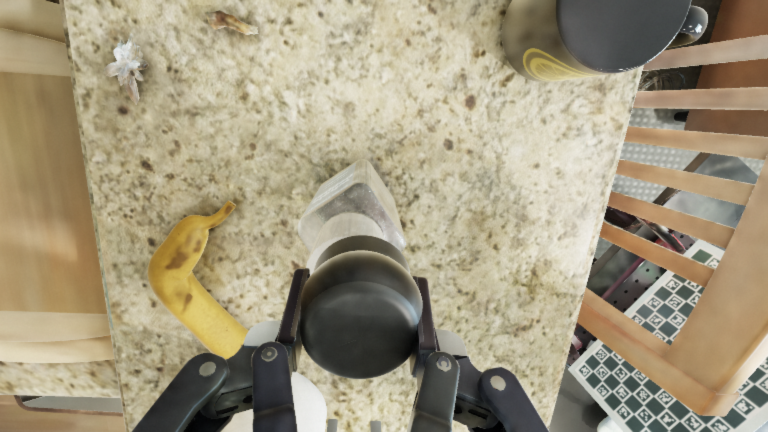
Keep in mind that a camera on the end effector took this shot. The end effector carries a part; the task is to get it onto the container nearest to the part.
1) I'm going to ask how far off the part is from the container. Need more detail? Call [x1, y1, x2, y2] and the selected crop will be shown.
[250, 180, 440, 370]
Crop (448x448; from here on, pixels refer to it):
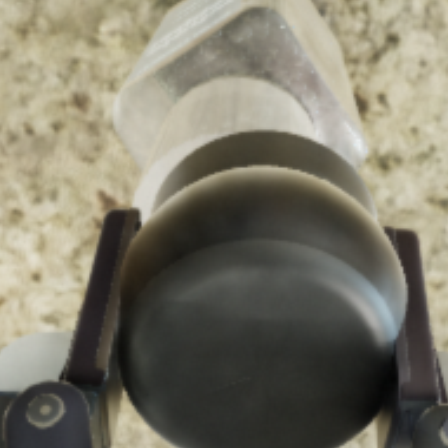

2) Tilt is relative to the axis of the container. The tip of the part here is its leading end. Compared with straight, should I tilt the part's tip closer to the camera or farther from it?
Farther from the camera.

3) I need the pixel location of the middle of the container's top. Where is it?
(229, 225)

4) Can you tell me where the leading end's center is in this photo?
(264, 232)

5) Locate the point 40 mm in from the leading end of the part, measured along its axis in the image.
(259, 359)

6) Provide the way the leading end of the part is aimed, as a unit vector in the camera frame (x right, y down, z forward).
[-0.04, -0.37, 0.93]

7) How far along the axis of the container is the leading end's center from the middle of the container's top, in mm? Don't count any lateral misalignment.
2.8 mm

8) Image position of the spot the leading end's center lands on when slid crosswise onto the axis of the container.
(229, 231)
